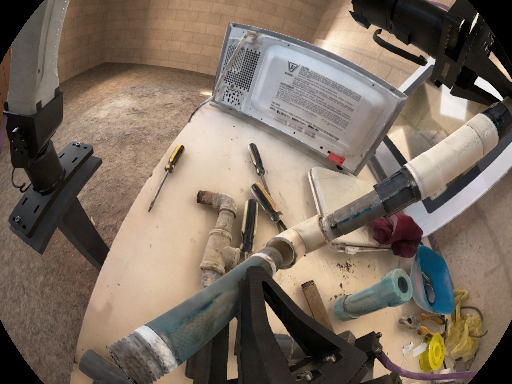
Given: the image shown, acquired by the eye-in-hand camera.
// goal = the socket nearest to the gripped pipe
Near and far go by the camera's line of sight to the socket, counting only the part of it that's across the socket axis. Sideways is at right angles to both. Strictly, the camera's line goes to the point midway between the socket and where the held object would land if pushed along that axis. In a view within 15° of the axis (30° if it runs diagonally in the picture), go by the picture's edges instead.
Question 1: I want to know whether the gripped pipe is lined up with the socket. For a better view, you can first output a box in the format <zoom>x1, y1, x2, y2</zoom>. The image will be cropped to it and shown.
<zoom>210, 210, 320, 320</zoom>
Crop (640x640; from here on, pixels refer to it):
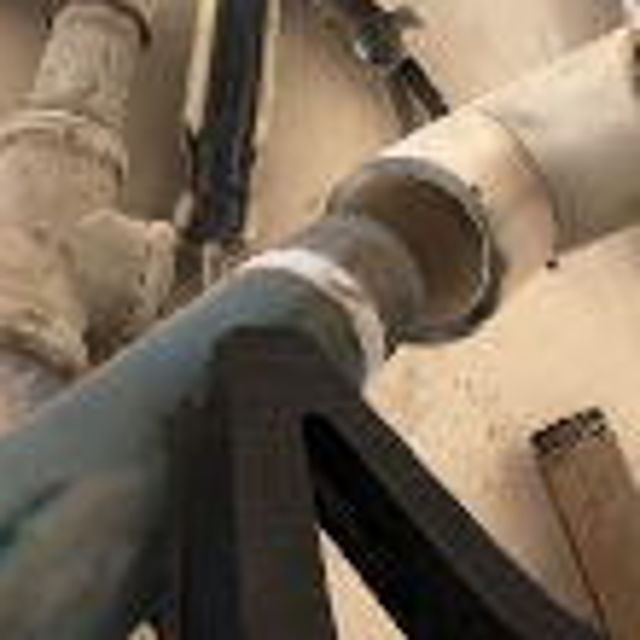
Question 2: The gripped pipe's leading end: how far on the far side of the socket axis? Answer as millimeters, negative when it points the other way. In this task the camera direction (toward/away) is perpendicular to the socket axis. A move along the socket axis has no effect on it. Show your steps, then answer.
Leading end at (353, 285), socket at (409, 253)
Gap along the axis ≈ 5.1 mm
Pushed straight in, it lands at (371, 272)
Its miss has a component of 42.2 px to the far side
Scale that way ≈ 6.38 px/mm
Offset = 42.2 / 6.38 = 6.6 mm
Final answer: 6.6
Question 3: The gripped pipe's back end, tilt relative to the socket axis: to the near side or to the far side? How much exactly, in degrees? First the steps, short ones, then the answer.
If it were straight, the gripped pipe would be seen about 35° from end-on
It's seen about 34° from end-on
Its back end leans 35 - 34 = 1° to the near side, so its leading end points to the far side
Final answer: near side, 1 deg
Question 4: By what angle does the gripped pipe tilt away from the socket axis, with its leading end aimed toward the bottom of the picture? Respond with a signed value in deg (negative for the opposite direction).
-4
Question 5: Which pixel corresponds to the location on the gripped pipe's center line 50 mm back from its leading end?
(134, 476)
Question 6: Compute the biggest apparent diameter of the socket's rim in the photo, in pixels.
159 px
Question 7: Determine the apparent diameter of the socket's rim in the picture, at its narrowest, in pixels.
136 px
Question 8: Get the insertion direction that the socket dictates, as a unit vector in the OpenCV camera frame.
[0.53, -0.05, 0.85]
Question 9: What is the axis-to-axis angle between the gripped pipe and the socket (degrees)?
4 deg
